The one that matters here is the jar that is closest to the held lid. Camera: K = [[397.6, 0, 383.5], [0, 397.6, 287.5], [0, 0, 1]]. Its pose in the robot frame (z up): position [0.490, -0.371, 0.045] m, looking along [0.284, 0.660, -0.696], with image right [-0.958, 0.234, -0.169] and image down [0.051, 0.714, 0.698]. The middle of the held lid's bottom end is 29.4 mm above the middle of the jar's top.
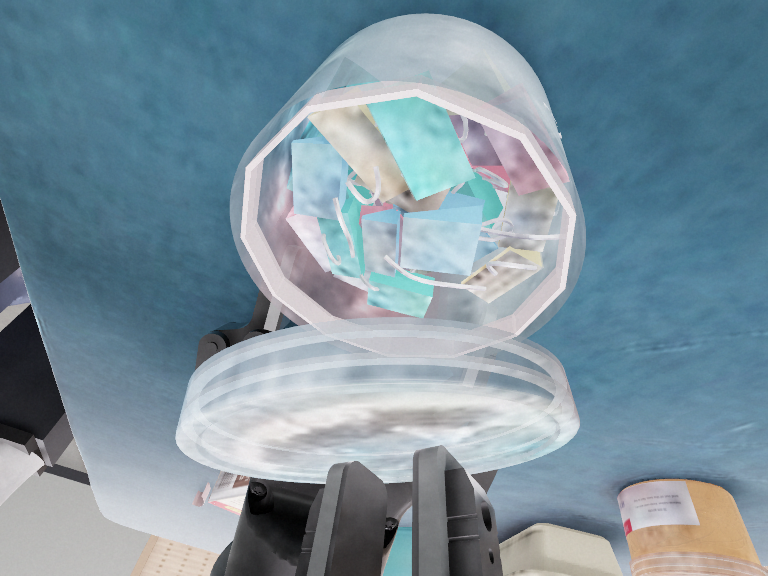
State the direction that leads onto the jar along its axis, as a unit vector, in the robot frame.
[0.00, 0.00, -1.00]

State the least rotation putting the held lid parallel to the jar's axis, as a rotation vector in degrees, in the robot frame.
[13, 9, 0]

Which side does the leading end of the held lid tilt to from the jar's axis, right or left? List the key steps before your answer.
Leading end at (379, 407)
10 mm back along its center line: (380, 443)
If it were straight, that would be at (372, 440)
The difference has a component of 8.2 px right
At about 3.68 px/mm, that's 8.2 / 3.68 = 2.2 mm
Its tail end leans asin(2.2 / 10) = 13° that way, so its leading end points left
Answer: Left

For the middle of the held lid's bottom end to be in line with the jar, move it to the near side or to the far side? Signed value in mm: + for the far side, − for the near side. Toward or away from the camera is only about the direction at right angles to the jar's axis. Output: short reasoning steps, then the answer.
Leading end at (379, 407), jar at (397, 262)
Gap along the axis ≈ 29.4 mm
Pushed straight on, it lands at (394, 328)
Its miss has a component of 65.2 px to the far side
Scale that way ≈ 2.18 px/mm
Offset = 65.2 / 2.18 = 29.9 mm
Answer: -29.9

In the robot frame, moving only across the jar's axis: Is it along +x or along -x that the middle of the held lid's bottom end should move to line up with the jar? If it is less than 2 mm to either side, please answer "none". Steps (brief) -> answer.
Move right ≈ -3.1 mm, along [-0.94, 0.35, 0.00]
Move to the far side ≈ -29.9 mm, along [0.35, 0.94, 0.00]
x: -3.1 × -0.94 + -29.9 × 0.35 = -7.6 mm
Answer: -x

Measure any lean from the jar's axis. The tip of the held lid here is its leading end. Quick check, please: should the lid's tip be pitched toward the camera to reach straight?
No

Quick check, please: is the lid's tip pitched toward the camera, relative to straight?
Yes

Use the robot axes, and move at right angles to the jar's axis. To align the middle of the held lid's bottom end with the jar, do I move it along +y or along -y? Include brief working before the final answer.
Move right ≈ -3.1 mm, along [-0.94, 0.35, 0.00]
Move to the far side ≈ -29.9 mm, along [0.35, 0.94, 0.00]
y: -3.1 × 0.35 + -29.9 × 0.94 = -29.2 mm
Answer: -y
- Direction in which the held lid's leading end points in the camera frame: [-0.04, -0.82, 0.57]
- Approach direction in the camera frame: [0.17, -0.70, 0.70]
